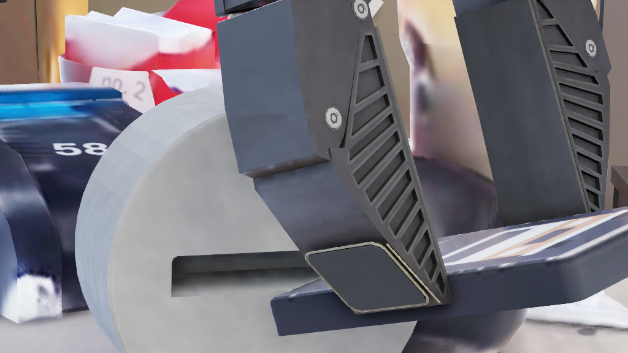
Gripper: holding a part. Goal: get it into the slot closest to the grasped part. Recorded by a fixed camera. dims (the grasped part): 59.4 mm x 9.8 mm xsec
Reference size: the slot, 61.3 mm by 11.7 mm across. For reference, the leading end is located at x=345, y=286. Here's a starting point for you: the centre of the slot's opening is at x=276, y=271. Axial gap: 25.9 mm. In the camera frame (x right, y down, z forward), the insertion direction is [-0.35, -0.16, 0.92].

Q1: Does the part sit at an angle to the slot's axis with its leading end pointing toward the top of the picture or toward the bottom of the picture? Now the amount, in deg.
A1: Down, 16°
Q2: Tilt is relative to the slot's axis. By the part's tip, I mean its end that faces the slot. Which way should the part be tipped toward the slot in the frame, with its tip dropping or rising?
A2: rising
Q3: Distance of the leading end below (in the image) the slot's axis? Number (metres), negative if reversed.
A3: -0.001
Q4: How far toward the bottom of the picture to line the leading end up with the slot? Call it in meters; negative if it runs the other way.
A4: 0.001
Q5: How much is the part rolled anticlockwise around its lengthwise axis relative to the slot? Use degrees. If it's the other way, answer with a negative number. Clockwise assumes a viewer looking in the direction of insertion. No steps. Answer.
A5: 11
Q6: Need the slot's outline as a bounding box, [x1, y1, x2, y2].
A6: [171, 246, 376, 297]
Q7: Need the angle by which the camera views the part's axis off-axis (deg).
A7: 45°
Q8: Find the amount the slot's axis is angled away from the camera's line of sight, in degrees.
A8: 23°
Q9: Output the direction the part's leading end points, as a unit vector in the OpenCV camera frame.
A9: [-0.69, 0.16, 0.71]
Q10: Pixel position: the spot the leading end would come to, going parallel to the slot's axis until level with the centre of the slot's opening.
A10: x=312, y=266
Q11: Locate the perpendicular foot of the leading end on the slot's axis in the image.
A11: x=307, y=292
